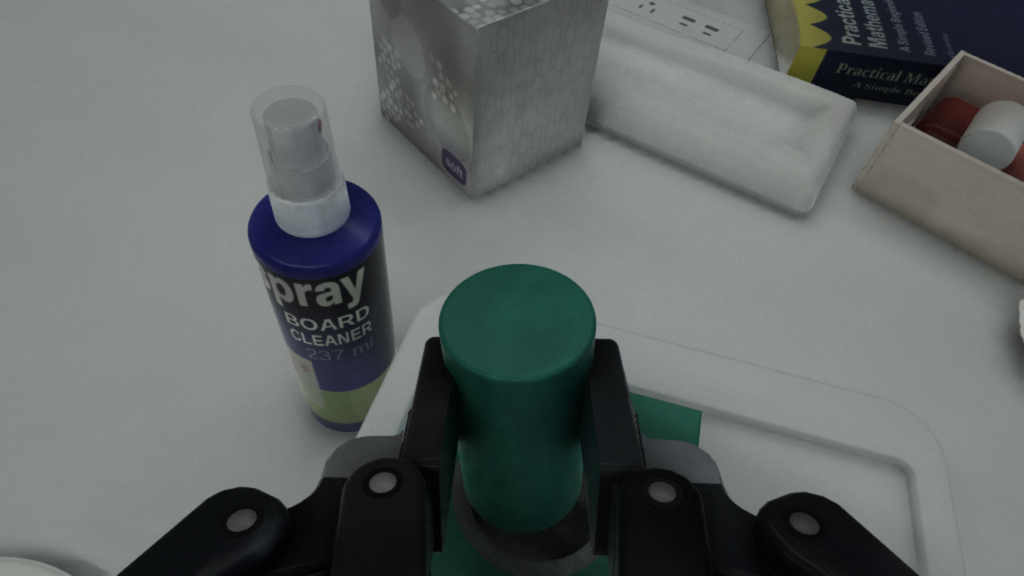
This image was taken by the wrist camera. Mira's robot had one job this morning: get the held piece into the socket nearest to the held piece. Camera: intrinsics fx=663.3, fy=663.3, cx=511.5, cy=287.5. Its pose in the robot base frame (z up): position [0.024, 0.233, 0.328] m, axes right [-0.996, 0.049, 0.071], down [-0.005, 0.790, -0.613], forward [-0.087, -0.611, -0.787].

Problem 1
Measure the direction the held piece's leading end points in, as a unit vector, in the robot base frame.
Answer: [-0.09, 0.12, -0.99]

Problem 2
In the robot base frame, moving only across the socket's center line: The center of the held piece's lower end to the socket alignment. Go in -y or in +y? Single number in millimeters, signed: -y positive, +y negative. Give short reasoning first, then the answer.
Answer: Move right ≈ 4.4 mm, along [-0.96, 0.29, 0.00]
Move away from the camera ≈ -1.1 mm, along [-0.29, -0.96, 0.00]
y: 4.4 × 0.29 + -1.1 × -0.96 = 2.3 mm
=> -2.3

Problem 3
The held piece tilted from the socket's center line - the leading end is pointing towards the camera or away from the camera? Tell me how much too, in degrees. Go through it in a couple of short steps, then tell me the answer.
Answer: If it were straight, the held piece would be seen about 23° from end-on
It's seen about 28° from end-on
Its top leans 28 - 23 = 5° away from the camera, so its leading end points towards the camera
=> 5 degrees towards

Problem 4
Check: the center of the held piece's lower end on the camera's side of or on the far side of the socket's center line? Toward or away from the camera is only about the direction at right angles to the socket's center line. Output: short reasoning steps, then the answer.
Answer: Leading end at [522, 477], socket at [537, 488]
Gap along the axis ≈ 2.1 mm
Pushed straight in, it lands at [521, 480]
Its miss has a component of 4.3 px away from the camera
Scale that way ≈ 3.83 px/mm
Offset = 4.3 / 3.83 = 1.1 mm
=> Far side

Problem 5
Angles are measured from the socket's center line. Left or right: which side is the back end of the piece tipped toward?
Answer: Left

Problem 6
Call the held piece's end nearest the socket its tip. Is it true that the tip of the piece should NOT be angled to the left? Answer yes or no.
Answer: no

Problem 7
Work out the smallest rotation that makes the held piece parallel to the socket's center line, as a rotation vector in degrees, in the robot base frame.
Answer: [-7, -5, 0]

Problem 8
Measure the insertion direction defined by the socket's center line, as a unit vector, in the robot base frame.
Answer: [0.00, 0.00, -1.00]
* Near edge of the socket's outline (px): [521, 558]
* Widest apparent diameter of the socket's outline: 141 px
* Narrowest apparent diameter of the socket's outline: 133 px
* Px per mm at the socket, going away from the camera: 3.9
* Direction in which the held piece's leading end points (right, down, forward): [0.03, 0.70, 0.71]
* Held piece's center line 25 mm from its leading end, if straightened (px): [532, 432]
